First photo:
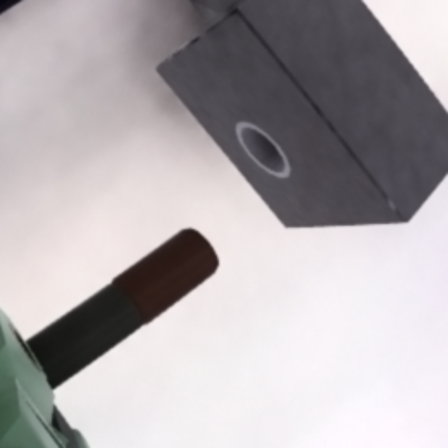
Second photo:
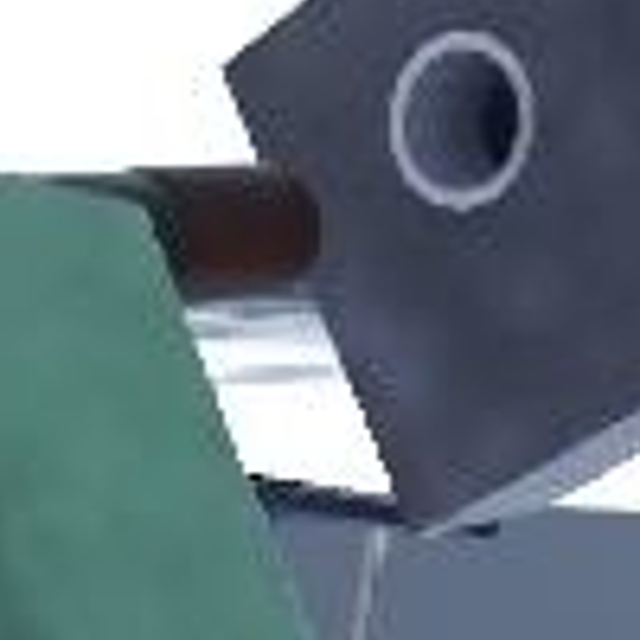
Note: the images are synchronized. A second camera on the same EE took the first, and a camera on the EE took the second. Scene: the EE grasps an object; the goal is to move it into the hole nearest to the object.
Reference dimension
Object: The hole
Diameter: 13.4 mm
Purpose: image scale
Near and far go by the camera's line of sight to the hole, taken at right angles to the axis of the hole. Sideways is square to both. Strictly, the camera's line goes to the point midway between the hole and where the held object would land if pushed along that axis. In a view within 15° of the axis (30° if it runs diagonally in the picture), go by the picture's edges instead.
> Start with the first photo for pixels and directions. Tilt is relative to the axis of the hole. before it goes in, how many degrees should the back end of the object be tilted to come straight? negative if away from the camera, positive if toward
-8°
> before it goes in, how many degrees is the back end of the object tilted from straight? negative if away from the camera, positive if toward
+8°
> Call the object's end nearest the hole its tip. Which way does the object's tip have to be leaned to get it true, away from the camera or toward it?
Toward
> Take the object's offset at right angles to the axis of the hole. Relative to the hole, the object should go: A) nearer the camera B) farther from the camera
B
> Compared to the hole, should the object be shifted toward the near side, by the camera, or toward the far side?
Toward the far side, 7 mm.
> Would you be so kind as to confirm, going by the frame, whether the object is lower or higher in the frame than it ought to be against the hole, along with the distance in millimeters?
Lower, 6 mm
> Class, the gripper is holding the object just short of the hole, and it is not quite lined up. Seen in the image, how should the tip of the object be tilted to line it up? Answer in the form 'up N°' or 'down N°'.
up 6°
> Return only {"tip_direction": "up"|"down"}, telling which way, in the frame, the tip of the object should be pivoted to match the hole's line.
{"tip_direction": "up"}
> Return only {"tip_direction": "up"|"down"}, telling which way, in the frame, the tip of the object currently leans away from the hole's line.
{"tip_direction": "down"}
